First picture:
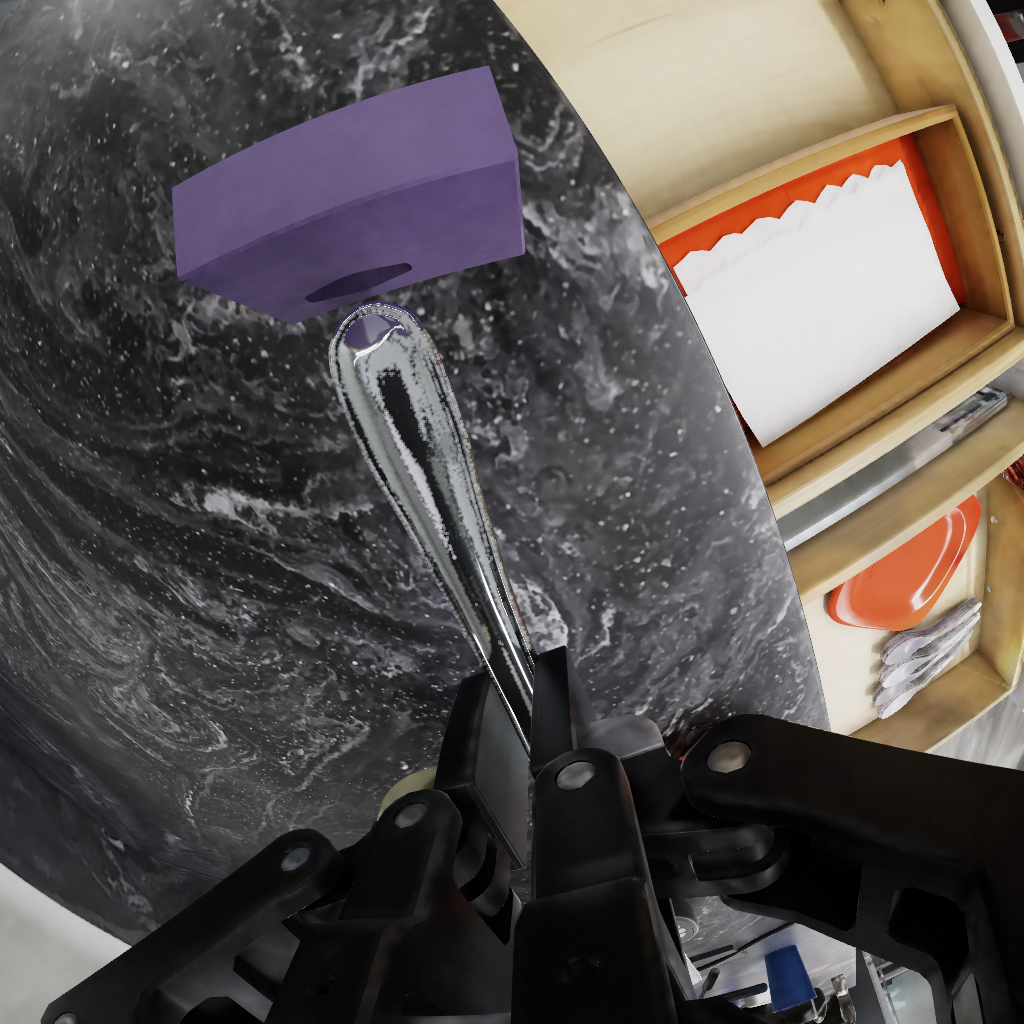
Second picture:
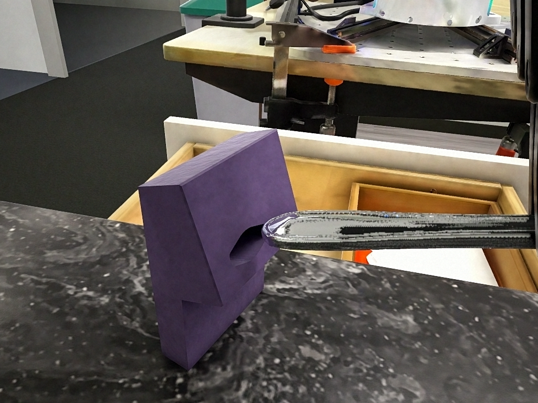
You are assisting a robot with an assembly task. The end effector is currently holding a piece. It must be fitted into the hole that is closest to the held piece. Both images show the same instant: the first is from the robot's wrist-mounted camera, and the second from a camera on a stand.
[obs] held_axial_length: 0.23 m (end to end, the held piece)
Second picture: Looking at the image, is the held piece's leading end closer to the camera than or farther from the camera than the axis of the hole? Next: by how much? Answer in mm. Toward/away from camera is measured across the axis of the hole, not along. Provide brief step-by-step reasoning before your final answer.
The second picture: leading end at (263, 228), hole at (249, 244)
The first picture: leading end at (360, 306), hole at (357, 282)
Let g be the gap along the axis, d the offset away from the second picture's camera, and s the offset downward in the second picture
s ≈ -5.3 mm
In the second picture it looks 4.3 mm out along the axis: 0.79 g + 0.61 d + 0.01 s = 4.3
In the first picture it looks -0.4 mm across the axis (right is positive): 0.97 d - 0.25 s = -0.4
Solving: g = 6.9 mm, d = -1.8 mm
Final answer: 1.8 mm closer
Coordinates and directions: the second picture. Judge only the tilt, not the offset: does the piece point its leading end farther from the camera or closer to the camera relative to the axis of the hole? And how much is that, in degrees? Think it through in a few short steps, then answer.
If it were straight, the piece would be seen about 54° from end-on
It's seen about 63° from end-on
Its rear end leans 63 - 54 = 9° farther from the camera, so its leading end points closer to the camera
Final answer: 9° closer
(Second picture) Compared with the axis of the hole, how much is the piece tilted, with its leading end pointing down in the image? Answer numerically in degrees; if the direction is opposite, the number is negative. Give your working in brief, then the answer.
Leading end at (263, 228)
50 mm back along its center line: (425, 227)
If it were straight, that would be at (420, 233)
The difference has a component of 7.7 px up in the image
At about 3.74 px/mm, that's 7.7 / 3.74 = 2.1 mm
Its rear end leans asin(2.1 / 50) = 2° that way, so its leading end points down in the image
Final answer: 2
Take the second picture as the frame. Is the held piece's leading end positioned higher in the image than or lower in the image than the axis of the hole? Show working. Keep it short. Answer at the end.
Leading end at (263, 228), hole at (249, 244)
Gap along the axis ≈ 6.9 mm
Pushed straight in, it lands at (247, 228)
Its miss has a component of 15.7 px up in the image
Scale that way ≈ 2.96 px/mm
Offset = 15.7 / 2.96 = 5.3 mm
Final answer: Higher
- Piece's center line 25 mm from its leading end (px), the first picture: (409, 429)
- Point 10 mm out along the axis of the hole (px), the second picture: (274, 245)
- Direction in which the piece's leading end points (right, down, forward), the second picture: [-0.89, 0.04, 0.45]
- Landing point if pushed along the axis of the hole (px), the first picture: (353, 273)
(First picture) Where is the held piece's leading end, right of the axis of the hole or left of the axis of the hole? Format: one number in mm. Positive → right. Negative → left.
-0.4
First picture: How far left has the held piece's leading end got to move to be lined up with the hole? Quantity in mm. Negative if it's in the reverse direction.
-0.4
